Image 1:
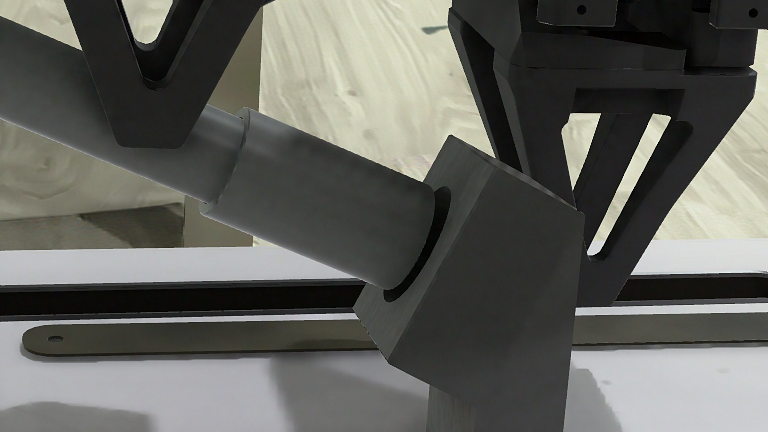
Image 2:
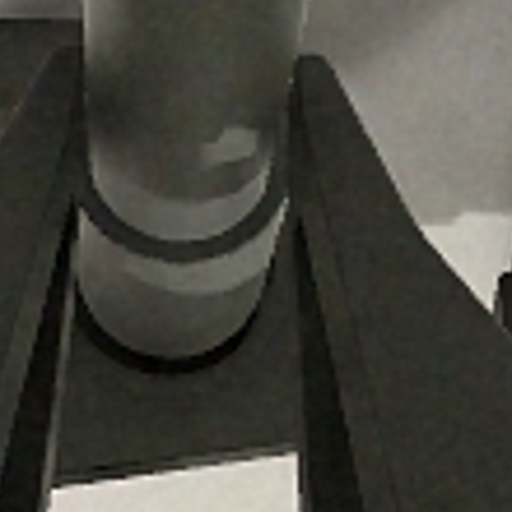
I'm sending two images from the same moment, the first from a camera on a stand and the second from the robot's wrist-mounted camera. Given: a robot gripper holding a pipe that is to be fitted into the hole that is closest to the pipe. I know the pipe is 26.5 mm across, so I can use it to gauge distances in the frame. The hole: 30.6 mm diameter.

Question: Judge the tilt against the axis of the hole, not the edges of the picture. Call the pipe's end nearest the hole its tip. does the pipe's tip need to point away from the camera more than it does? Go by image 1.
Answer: no
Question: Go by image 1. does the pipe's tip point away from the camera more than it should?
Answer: yes
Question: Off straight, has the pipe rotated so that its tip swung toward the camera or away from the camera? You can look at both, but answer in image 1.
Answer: Away from the camera
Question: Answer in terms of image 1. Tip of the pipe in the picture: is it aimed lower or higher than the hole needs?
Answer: higher
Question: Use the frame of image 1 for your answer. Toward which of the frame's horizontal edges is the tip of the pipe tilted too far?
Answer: Toward the top edge
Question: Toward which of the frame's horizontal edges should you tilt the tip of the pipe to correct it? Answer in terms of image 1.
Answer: Toward the bottom edge
